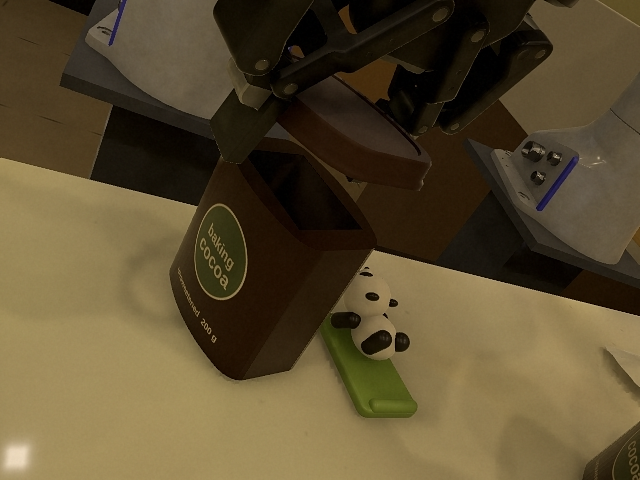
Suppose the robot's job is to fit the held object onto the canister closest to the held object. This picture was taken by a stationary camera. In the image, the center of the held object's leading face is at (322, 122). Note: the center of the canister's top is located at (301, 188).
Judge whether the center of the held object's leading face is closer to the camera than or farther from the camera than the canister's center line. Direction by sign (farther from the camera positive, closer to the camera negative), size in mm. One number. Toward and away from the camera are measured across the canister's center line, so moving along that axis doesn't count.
-27
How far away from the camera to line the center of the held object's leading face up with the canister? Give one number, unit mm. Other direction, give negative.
+27
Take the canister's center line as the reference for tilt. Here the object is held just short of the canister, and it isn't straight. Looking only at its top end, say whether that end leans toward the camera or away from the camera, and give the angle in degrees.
Away from the camera, 6.0°
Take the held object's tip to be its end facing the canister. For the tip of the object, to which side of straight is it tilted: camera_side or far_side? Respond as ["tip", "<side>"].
["tip", "camera_side"]
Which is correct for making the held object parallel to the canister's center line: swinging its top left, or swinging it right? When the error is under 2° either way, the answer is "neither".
neither
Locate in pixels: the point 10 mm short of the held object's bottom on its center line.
(333, 102)
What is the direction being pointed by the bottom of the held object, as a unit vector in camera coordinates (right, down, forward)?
[-0.47, 0.78, 0.42]
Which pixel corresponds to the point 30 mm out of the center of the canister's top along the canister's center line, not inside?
(327, 141)
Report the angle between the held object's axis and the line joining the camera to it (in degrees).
75.0
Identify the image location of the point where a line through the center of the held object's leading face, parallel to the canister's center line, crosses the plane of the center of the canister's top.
(277, 205)
